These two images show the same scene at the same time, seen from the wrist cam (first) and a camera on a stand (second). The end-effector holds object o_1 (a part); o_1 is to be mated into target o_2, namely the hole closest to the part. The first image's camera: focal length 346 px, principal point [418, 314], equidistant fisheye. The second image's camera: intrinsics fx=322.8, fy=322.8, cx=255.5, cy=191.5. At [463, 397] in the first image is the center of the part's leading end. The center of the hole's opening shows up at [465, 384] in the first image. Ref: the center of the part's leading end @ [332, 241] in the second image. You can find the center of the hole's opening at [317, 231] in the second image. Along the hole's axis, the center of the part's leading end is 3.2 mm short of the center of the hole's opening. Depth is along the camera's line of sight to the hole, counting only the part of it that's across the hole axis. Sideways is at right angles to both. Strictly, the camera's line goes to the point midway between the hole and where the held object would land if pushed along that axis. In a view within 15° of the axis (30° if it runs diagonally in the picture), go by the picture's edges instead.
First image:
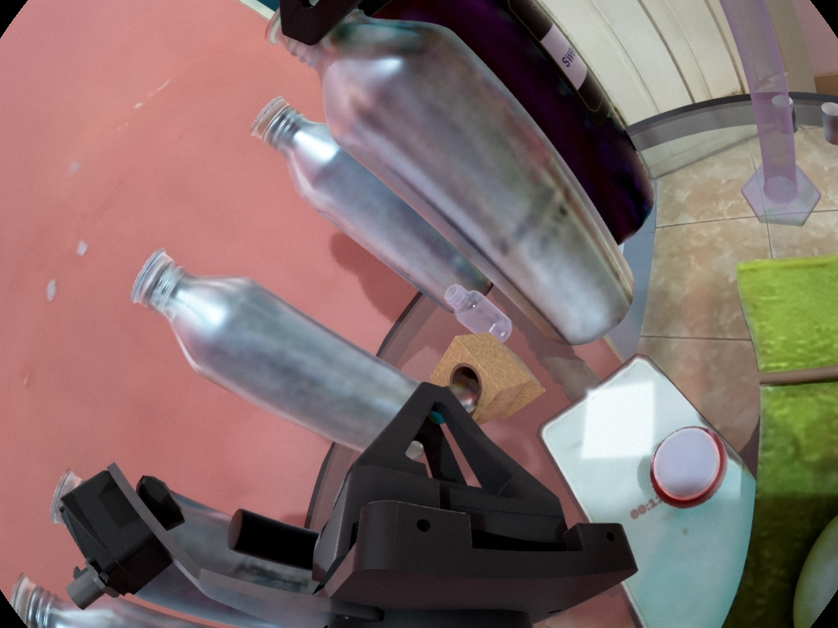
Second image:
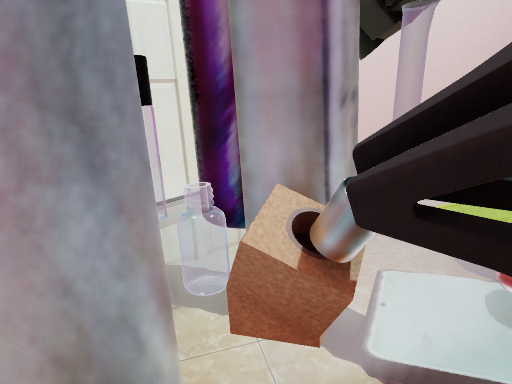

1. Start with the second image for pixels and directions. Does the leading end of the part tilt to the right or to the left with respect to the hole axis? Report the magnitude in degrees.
Left, 4.6°

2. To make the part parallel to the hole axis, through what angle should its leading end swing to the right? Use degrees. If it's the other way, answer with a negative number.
4.6

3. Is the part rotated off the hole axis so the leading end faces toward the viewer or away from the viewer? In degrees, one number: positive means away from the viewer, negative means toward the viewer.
-6.3

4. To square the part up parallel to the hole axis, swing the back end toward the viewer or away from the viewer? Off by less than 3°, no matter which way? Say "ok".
Toward

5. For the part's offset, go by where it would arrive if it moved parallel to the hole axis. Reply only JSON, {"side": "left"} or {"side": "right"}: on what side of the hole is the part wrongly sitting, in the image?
{"side": "right"}

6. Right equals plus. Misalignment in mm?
5.8 mm

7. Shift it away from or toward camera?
Away

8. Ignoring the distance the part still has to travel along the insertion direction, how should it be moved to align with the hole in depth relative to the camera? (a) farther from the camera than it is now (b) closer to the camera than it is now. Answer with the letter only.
a
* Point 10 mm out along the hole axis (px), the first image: [451, 387]
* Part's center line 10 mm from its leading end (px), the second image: [347, 221]
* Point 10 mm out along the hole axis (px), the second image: [328, 213]
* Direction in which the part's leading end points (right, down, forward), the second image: [-0.33, 0.70, 0.63]
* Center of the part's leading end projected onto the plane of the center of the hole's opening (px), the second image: [328, 246]
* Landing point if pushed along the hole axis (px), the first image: [467, 396]
